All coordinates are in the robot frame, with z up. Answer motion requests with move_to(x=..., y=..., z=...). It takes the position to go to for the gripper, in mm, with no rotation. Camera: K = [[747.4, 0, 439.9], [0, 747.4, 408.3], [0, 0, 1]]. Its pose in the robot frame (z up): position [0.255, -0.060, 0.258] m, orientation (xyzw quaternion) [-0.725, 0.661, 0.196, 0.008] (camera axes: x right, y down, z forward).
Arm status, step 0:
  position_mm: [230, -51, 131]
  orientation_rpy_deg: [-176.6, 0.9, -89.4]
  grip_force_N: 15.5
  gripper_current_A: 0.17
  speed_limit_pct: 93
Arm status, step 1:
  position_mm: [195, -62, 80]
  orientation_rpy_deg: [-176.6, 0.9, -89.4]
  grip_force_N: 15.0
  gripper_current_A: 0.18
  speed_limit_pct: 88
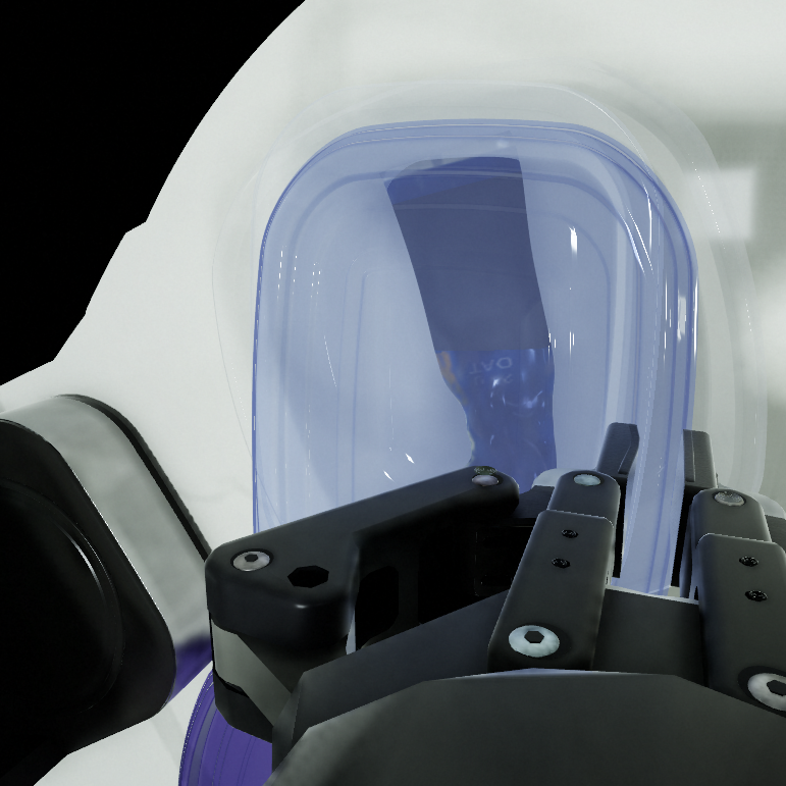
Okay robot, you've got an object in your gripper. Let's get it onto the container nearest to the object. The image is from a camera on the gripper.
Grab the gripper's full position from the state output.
[195, -62, 80]
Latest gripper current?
0.18 A
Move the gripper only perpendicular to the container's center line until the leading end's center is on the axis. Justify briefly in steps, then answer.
Now at [195, -62, 80]
Move by [14, 8, 0]
x: 195 + 14 = 209
y: -62 + 8 = -54
z: 80 + 0 = 80
Final answer: move_to(x=209, y=-54, z=80)
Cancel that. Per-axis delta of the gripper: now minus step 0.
[-35, -11, -51]
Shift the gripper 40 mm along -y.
move_to(x=195, y=-102, z=80)
